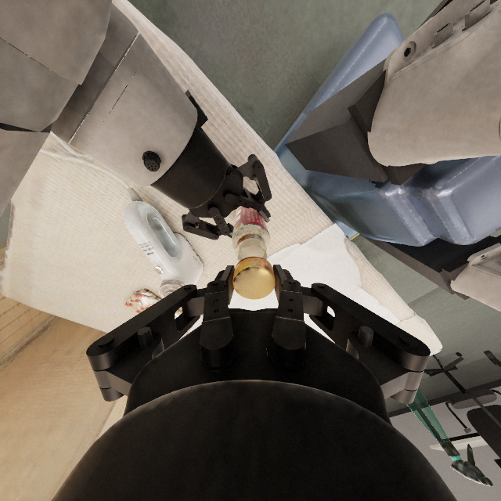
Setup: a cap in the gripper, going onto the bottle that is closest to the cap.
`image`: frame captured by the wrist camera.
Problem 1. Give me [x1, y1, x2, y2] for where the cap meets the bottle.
[200, 220, 300, 320]
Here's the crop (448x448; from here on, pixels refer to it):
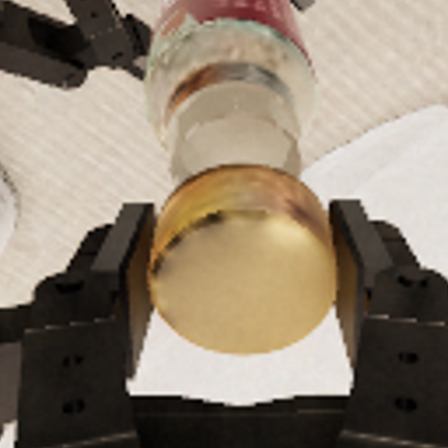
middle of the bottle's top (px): [236, 169]
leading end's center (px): [242, 236]
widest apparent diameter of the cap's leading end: 175 px
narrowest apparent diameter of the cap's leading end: 140 px
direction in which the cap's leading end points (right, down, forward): [0.02, -0.49, 0.87]
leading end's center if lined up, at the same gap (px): [241, 225]
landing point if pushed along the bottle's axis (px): [237, 179]
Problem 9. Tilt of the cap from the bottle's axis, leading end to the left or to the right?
right
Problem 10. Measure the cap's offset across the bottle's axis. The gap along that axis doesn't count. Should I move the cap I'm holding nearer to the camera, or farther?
I should move it nearer.
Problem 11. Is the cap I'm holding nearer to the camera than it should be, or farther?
It's farther than it should be.
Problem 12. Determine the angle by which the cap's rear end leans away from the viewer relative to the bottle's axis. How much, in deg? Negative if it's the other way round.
-2
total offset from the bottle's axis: 3.3 mm
